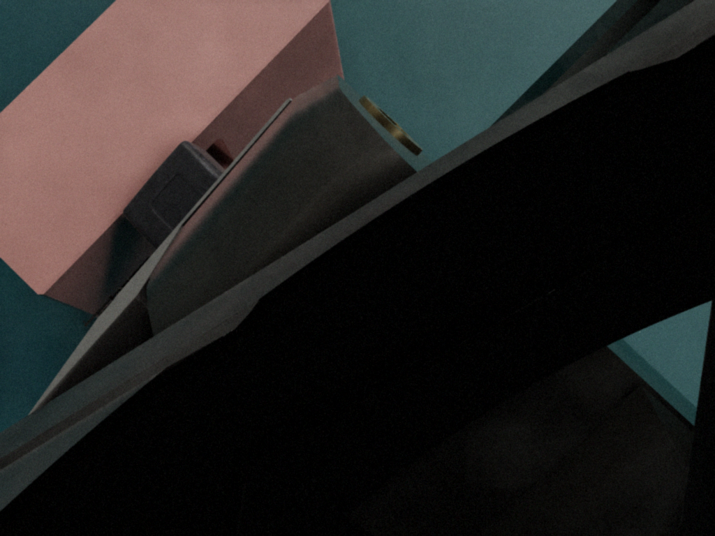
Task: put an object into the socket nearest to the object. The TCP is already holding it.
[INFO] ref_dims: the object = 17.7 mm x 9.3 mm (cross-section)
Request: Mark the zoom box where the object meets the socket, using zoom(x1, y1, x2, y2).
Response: zoom(0, 0, 320, 320)
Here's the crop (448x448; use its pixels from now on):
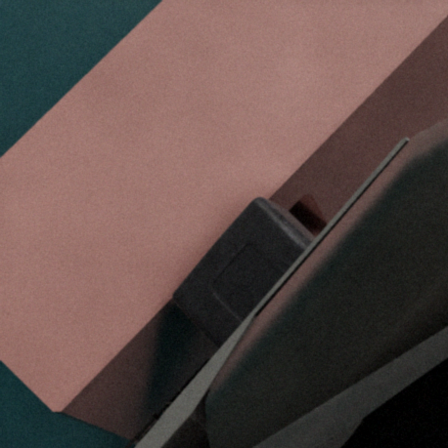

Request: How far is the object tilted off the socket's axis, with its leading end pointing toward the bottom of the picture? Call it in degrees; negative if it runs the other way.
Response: -3.4

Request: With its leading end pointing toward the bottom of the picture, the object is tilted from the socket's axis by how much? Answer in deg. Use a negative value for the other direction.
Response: -3.4

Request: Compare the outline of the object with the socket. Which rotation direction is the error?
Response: Counterclockwise

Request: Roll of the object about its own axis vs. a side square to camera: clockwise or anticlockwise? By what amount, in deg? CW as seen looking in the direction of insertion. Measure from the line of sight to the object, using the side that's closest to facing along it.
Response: anticlockwise, 13.5°

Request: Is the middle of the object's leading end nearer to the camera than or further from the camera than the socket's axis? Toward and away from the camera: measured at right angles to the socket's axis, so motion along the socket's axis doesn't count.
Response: nearer

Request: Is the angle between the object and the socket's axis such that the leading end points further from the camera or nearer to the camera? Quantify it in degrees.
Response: further, 0.1°

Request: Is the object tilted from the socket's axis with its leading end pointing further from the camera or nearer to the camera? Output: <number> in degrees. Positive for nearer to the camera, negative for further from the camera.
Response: -0.1

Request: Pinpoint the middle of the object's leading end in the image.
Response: [228, 250]

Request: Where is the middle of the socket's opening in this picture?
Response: [266, 265]

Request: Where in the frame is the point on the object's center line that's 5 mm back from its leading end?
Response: [253, 276]

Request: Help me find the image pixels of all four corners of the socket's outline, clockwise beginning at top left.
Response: [308, 189], [331, 226], [226, 336], [193, 308]

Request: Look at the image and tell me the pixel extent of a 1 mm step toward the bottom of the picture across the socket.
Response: 7.1

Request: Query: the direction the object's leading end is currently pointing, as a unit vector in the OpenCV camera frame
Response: [-0.70, -0.68, 0.21]

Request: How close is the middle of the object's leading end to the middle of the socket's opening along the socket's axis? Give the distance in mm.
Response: 1 mm

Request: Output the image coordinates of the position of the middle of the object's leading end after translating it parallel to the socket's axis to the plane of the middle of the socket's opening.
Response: [220, 244]

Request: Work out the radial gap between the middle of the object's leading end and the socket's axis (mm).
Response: 14 mm
